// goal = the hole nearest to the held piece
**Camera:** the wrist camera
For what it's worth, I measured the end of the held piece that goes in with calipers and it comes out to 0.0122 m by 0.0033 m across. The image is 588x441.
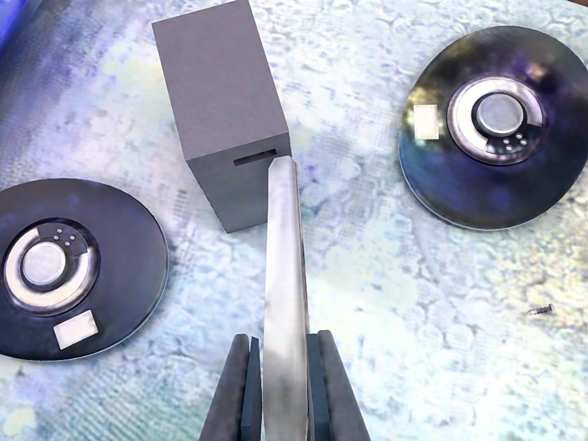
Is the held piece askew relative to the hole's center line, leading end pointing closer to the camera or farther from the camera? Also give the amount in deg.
Farther, 1°
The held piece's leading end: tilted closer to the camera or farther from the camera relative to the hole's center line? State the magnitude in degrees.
Farther, 1°
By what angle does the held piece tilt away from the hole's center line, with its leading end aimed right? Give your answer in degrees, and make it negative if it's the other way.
14
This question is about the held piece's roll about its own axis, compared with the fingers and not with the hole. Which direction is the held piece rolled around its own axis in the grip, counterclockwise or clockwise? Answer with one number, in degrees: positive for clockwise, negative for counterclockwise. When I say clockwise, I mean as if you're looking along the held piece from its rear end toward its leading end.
-23
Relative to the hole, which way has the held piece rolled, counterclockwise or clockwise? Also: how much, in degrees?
Counterclockwise, 20°
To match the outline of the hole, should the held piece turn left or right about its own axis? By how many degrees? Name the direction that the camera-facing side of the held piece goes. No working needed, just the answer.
Right, 20°
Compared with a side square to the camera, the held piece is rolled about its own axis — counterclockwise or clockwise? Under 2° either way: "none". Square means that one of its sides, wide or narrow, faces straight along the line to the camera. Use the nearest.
Counterclockwise
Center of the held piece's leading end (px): (282, 158)
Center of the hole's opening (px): (255, 157)
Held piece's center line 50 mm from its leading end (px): (286, 316)
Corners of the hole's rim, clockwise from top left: (232, 160), (275, 148), (276, 154), (235, 166)
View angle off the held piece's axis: 65°
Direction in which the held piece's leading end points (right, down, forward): [-0.02, -0.95, 0.32]
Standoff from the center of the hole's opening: 3 mm
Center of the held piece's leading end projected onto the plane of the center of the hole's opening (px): (280, 150)
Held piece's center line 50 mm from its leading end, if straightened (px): (328, 310)
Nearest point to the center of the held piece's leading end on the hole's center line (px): (257, 164)
